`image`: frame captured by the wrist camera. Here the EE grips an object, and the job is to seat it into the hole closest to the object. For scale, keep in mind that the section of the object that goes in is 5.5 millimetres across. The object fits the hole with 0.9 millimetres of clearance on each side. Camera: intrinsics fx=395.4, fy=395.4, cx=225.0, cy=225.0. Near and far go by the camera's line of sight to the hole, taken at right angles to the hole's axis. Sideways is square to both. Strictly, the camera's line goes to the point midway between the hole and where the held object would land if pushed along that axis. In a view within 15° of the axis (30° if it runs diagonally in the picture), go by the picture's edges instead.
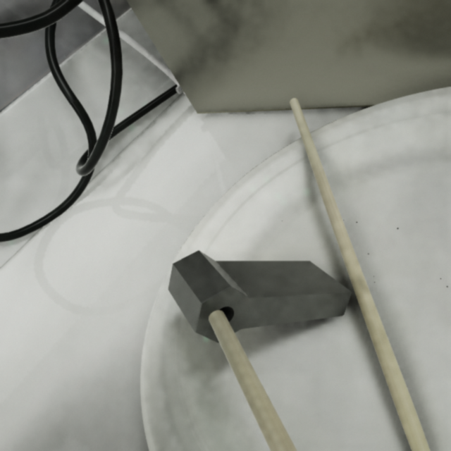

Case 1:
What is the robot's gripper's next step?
Swing the object's back end 7.2° right, pivoting on its leading end. Move the object 2.2 mm right and 4.8 mm to the far side. Then push it straight in.
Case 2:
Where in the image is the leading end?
(216, 315)
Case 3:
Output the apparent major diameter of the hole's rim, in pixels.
22 px
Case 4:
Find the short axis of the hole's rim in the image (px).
15 px
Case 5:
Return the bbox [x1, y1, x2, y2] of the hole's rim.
[214, 306, 234, 325]
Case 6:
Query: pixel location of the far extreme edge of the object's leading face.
(219, 320)
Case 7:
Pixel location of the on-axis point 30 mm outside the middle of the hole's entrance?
(271, 376)
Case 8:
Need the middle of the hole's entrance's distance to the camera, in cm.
13.9 cm
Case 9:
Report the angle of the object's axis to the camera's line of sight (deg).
45.3°
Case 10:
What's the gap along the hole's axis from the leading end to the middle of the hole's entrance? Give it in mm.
2.4 mm
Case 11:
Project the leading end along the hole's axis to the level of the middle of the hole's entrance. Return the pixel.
(213, 311)
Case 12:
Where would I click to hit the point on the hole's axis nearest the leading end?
(227, 319)
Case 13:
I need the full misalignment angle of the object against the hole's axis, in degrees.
7.3°
